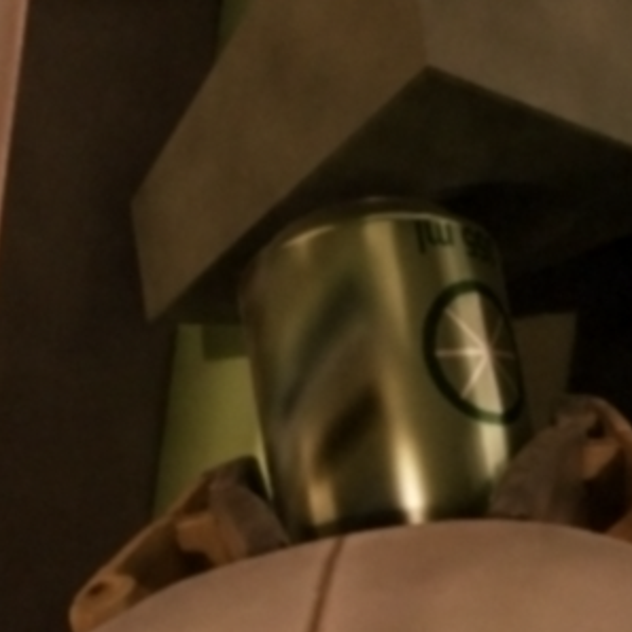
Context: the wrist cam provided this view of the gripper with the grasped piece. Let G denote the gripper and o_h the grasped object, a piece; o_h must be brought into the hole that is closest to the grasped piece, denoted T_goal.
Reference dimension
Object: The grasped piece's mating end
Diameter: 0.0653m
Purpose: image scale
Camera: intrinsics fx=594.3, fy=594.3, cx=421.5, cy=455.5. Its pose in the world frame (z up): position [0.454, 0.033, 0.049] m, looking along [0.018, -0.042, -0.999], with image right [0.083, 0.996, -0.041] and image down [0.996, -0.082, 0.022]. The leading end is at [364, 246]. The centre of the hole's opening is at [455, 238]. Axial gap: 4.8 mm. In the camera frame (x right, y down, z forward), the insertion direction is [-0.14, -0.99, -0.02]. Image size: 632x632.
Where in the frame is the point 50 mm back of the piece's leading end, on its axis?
[399, 438]

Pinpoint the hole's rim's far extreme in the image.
[453, 272]

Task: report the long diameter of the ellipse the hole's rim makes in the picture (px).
247 px

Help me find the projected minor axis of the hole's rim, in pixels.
85 px

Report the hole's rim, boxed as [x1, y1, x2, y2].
[335, 182, 579, 276]

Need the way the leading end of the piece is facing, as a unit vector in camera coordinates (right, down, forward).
[-0.18, -0.98, 0.08]

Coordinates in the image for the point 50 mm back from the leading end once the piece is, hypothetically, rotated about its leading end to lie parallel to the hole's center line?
[391, 441]

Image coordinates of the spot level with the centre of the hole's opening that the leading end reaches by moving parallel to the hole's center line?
[361, 227]

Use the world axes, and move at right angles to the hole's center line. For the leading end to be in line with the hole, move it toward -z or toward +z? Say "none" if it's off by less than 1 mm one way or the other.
-z

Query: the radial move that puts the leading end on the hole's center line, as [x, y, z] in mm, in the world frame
[-1.3, 24.5, -18.3]

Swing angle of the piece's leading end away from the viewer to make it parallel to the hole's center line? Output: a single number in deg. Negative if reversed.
-5

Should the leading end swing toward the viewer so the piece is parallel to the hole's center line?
yes

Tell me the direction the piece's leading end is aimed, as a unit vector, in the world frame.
[-0.99, -0.10, -0.09]

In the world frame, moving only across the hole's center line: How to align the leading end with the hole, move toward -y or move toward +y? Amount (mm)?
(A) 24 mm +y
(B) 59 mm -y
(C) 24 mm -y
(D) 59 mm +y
A

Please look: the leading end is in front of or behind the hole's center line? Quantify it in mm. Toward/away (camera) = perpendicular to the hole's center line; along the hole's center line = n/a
in front, 18 mm

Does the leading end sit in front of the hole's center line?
yes

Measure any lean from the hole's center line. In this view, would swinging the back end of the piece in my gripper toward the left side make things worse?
No

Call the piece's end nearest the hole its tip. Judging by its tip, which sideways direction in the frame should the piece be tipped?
Right
